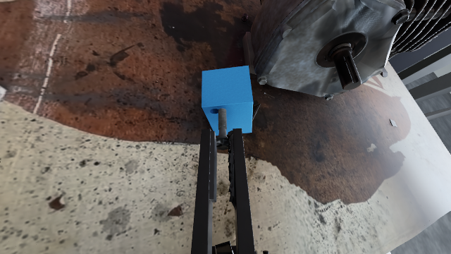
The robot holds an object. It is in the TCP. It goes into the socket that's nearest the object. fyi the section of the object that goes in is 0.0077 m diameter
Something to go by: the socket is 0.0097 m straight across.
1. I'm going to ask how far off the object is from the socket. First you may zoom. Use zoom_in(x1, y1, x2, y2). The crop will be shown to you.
zoom_in(170, 80, 270, 180)
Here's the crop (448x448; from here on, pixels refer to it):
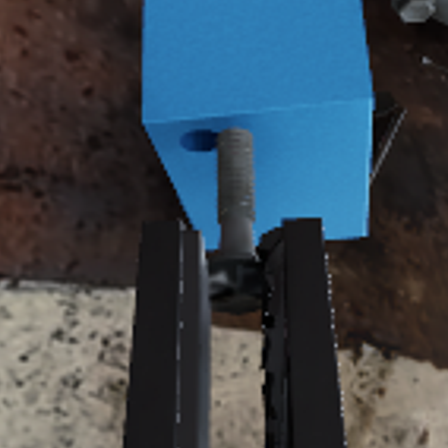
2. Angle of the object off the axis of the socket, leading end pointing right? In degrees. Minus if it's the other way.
1
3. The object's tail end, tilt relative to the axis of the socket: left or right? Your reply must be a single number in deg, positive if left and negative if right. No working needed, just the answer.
1
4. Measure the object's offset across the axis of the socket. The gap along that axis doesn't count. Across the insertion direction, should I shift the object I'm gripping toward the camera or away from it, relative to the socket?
I should shift it away from the camera.
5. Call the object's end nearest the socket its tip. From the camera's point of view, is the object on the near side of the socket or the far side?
The near side.
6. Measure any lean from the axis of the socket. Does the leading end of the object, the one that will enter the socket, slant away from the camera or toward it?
away
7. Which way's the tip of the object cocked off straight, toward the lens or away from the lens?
Away
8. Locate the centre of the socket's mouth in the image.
[201, 141]
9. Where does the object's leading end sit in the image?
[234, 138]
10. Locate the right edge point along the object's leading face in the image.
[253, 138]
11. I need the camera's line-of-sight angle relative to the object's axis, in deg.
57 degrees
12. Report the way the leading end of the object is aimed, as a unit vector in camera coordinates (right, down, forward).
[-0.02, -0.88, 0.47]
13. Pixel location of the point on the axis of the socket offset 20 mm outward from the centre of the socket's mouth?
[203, 226]
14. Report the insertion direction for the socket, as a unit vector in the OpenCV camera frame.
[-0.04, -0.91, 0.41]
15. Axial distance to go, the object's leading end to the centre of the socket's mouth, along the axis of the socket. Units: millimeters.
1.8 mm
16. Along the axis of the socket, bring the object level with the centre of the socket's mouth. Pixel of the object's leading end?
[234, 130]
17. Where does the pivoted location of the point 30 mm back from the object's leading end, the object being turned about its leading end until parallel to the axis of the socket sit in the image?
[240, 273]
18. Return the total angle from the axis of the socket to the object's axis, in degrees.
4 degrees
